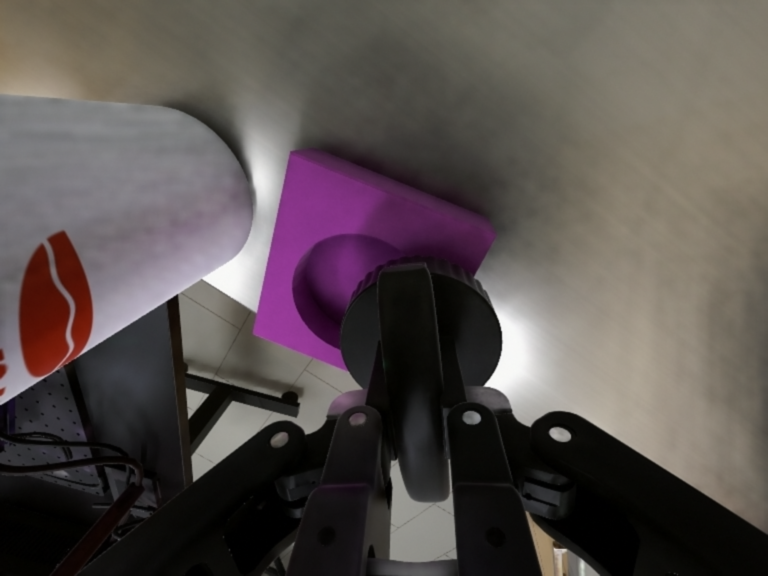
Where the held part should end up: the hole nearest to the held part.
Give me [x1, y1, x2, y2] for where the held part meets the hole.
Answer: [220, 50, 640, 470]
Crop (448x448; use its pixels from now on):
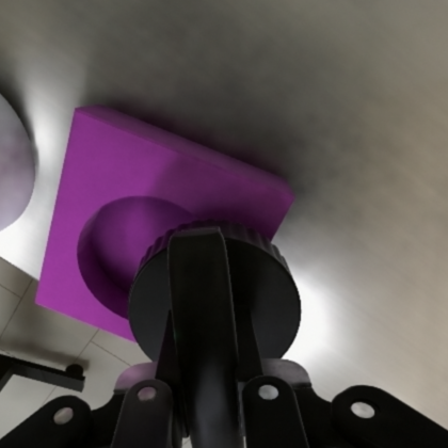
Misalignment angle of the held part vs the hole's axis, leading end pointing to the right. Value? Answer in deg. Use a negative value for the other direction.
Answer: -3
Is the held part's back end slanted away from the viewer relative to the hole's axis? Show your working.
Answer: If it were straight, the held part would be seen about 32° from end-on
It's seen about 29° from end-on
Its back end leans 32 - 29 = 3° toward the viewer, so its leading end points away from the viewer
So: no
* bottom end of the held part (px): (211, 291)
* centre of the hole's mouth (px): (146, 265)
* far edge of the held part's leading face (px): (190, 351)
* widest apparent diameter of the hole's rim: 146 px
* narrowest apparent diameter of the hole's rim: 124 px
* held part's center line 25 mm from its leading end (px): (211, 323)
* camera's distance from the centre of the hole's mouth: 17.1 cm
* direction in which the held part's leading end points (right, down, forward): [0.09, -0.38, 0.92]
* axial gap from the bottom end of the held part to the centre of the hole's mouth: 10.8 mm
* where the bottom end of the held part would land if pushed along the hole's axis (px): (213, 279)
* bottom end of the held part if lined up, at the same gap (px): (141, 276)
